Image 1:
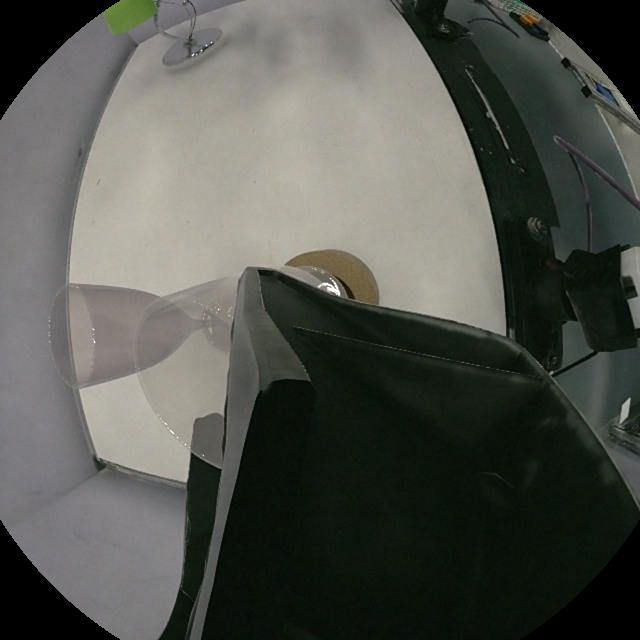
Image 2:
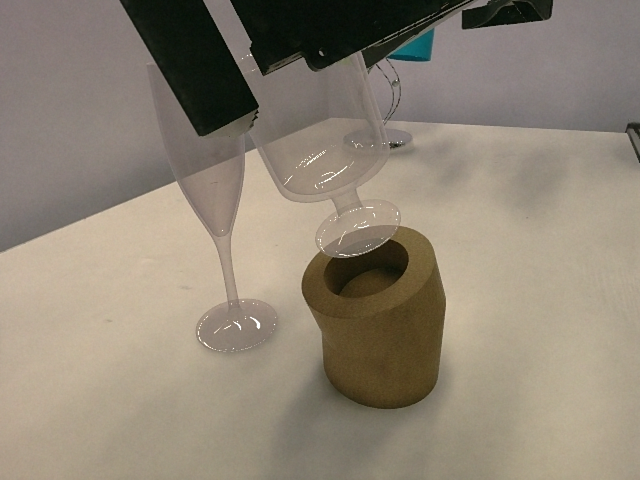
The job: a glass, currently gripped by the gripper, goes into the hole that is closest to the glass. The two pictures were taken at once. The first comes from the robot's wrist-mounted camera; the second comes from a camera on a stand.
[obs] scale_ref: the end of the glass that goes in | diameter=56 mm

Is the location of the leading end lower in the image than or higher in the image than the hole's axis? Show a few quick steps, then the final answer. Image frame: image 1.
Leading end at x=309, y=306, hole at x=320, y=308
Gap along the axis ≈ 23.8 mm
Pushed straight in, it lands at x=318, y=298
Its miss has a component of 9.6 px up in the image
Scale that way ≈ 1.26 px/mm
Offset = 9.6 / 1.26 = 7.6 mm
Final answer: Higher
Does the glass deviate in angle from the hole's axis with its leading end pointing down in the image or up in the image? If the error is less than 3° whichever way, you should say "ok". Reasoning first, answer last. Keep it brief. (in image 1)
Leading end at x=309, y=306
50 mm back along its center line: x=279, y=331
If it were straight, that would be at x=281, y=330
The difference has a component of 1.2 px down in the image
At about 1.84 px/mm, that's 1.2 / 1.84 = 0.7 mm
Its rear end leans asin(0.7 / 50) = 1° that way, so its leading end points up in the image
Final answer: ok
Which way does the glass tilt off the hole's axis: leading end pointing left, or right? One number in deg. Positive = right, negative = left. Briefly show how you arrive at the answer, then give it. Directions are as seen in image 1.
Leading end at x=309, y=306
50 mm back along its center line: x=279, y=331
If it were straight, that would be at x=281, y=330
The difference has a component of 1.8 px left
At about 1.81 px/mm, that's 1.8 / 1.81 = 1.0 mm
Its rear end leans asin(1.0 / 50) = 1° that way, so its leading end points right
Final answer: 1
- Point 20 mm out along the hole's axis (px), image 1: x=312, y=315
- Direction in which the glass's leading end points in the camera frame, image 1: [0.27, -0.30, 0.91]
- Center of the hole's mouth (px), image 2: x=364, y=265
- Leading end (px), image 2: x=358, y=229
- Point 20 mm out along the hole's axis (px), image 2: x=355, y=242
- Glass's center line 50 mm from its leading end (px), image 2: x=330, y=160
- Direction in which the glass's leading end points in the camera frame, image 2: [0.36, 0.77, 0.53]
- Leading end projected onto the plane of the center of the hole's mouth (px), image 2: x=368, y=257
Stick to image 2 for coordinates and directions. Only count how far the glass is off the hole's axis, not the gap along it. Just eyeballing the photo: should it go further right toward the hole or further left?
It should go further left.
